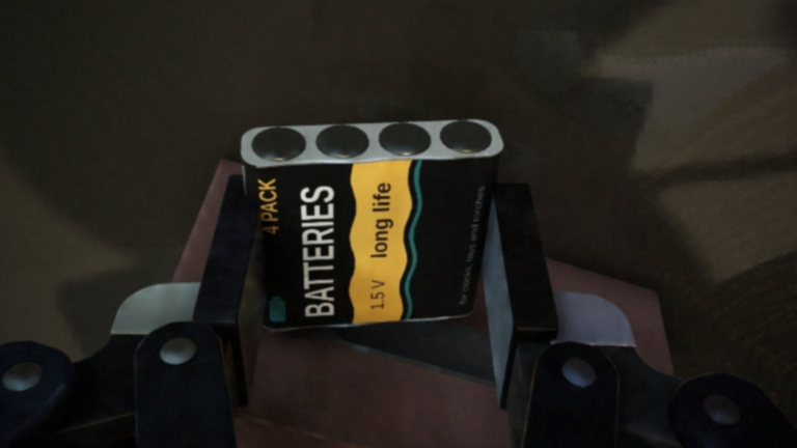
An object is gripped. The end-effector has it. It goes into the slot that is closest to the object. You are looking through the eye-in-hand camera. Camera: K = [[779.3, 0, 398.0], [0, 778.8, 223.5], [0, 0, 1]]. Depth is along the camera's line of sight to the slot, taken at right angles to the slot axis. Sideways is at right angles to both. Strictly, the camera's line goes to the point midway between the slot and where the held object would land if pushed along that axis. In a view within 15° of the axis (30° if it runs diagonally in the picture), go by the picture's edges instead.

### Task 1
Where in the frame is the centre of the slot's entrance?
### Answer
[433, 342]
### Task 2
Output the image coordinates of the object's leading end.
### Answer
[367, 306]
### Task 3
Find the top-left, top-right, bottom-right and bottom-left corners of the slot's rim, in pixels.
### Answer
[337, 293], [527, 348], [529, 391], [329, 336]
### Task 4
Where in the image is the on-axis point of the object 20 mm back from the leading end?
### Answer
[370, 236]
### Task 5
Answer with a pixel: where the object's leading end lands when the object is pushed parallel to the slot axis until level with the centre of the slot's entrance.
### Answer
[357, 326]
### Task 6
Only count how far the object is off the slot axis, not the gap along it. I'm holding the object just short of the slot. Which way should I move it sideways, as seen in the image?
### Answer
Right.
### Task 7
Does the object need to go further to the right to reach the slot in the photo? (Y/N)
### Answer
Y
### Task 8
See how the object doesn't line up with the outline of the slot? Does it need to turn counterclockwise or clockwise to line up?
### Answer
clockwise
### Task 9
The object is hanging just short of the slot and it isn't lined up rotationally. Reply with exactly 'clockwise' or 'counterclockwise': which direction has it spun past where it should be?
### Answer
counterclockwise
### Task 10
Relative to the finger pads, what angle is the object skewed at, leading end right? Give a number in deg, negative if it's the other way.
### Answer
0
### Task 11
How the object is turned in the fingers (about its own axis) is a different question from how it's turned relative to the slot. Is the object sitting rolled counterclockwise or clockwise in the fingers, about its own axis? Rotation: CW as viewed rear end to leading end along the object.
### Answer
counterclockwise
